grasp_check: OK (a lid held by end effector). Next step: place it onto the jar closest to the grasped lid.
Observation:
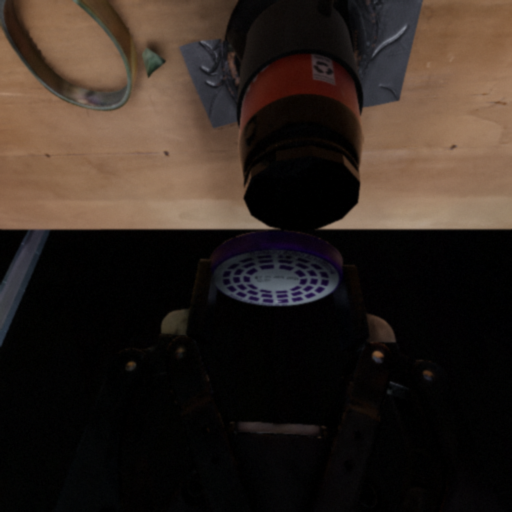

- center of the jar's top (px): (300, 200)
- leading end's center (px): (275, 268)
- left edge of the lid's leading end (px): (211, 269)
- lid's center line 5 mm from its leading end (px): (275, 276)
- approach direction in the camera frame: [0.04, -0.89, 0.46]
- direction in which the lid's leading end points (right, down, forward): [0.04, -0.86, 0.51]
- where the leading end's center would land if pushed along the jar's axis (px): (275, 214)
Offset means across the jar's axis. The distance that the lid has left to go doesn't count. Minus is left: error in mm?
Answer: -14 mm
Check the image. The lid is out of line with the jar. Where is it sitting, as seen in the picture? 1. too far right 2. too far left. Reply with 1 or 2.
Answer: 2
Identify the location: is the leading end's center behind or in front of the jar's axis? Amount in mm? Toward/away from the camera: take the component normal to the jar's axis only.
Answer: 12 mm behind
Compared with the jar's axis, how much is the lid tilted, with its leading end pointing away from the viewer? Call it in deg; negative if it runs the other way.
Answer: 3
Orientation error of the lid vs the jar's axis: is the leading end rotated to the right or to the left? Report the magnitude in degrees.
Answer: 1° left
